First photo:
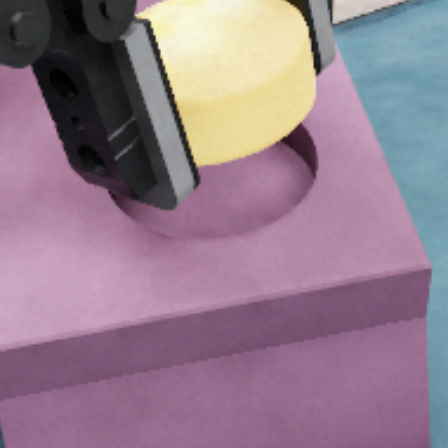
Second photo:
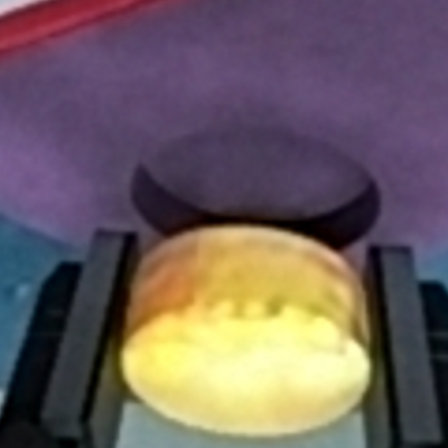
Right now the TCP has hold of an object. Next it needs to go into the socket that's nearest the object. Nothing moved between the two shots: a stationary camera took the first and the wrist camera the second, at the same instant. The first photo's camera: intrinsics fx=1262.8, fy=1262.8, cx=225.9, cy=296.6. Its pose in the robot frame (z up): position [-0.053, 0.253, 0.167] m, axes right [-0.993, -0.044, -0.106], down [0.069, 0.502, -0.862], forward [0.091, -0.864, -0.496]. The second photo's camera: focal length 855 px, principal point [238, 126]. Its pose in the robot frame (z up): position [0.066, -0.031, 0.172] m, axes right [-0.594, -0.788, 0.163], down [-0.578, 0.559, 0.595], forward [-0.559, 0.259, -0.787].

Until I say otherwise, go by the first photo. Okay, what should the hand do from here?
Tilt the object's back end 7 degrees right and 7 degrees to the near side, pivoting on its leading end. Move the object 2.2 mm left and 2.3 mm to the far side. Then push it straight in.
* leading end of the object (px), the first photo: [218, 111]
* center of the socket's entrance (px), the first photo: [210, 162]
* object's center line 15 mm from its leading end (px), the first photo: [204, 45]
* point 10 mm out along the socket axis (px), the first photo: [208, 126]
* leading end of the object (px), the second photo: [246, 293]
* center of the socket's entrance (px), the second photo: [254, 203]
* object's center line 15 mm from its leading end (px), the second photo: [242, 372]
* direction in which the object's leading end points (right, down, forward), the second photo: [0.06, -0.67, 0.74]
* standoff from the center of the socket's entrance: 15.8 mm
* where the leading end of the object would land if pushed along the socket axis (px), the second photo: [252, 213]
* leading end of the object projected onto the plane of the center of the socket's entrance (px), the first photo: [221, 169]
